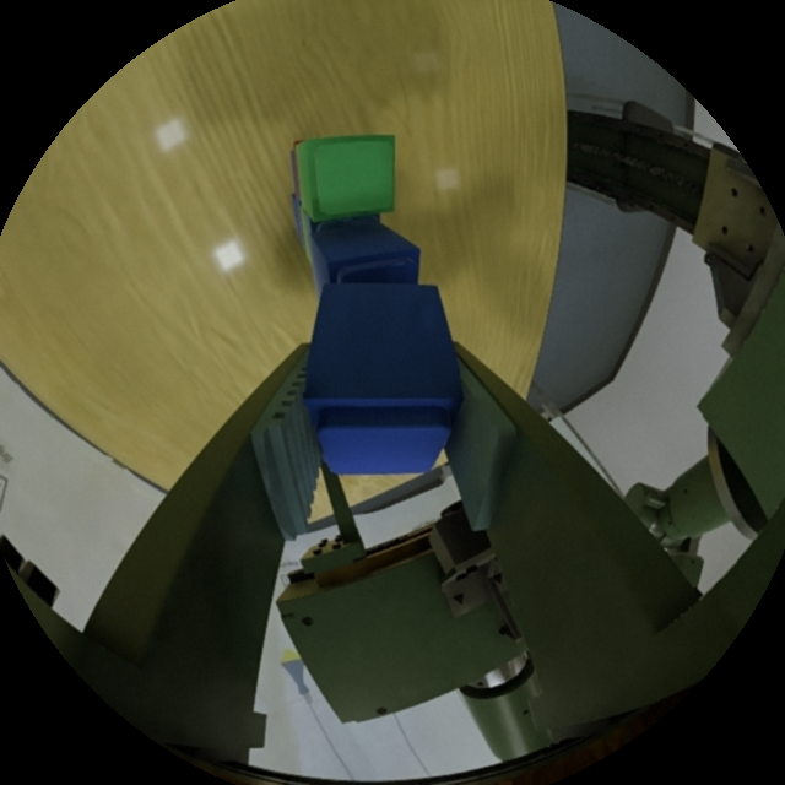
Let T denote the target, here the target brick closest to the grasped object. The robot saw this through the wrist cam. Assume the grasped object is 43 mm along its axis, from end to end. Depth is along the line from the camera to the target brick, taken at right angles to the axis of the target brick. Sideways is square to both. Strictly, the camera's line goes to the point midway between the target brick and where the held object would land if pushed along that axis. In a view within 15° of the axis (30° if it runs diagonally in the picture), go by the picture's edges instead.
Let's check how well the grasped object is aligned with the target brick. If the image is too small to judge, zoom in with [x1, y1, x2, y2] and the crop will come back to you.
[250, 210, 560, 520]
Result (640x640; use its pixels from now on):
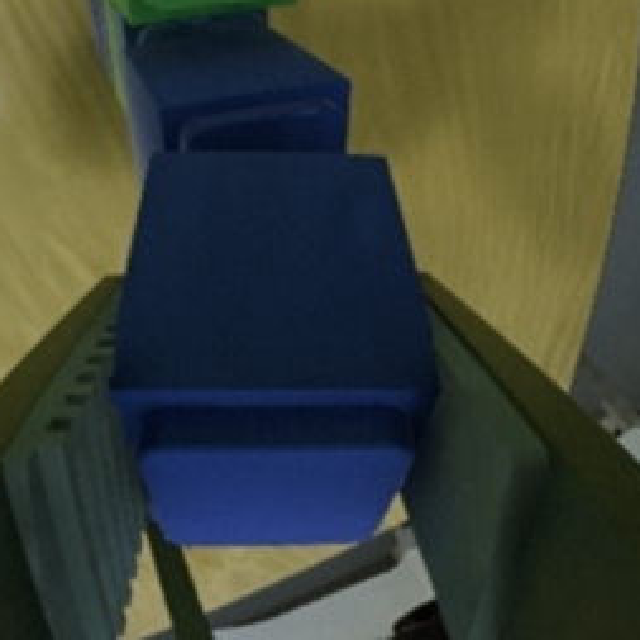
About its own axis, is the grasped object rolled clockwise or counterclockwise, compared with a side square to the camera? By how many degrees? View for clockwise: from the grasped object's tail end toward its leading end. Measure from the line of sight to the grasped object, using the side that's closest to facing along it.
Clockwise, 3°
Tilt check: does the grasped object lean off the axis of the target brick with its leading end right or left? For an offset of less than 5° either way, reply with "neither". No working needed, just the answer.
Right
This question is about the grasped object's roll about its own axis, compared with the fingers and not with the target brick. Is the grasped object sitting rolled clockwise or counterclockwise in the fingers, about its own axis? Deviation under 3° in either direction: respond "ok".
ok
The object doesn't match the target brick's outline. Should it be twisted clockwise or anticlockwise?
anticlockwise
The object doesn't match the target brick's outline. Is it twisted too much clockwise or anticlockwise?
clockwise
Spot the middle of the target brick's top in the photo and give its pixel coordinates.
(271, 191)
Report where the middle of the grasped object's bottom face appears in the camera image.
(265, 238)
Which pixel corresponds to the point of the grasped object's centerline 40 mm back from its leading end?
(272, 480)
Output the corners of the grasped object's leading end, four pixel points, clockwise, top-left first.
(150, 151), (386, 155), (355, 309), (170, 308)
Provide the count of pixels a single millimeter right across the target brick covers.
6.1
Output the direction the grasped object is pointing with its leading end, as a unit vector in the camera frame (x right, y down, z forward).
[-0.05, -0.82, 0.58]
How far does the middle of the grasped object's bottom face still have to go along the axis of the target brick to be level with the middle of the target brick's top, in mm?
9.5 mm
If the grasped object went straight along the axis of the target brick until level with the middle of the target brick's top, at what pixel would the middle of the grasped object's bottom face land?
(245, 207)
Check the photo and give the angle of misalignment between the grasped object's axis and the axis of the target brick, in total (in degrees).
21°
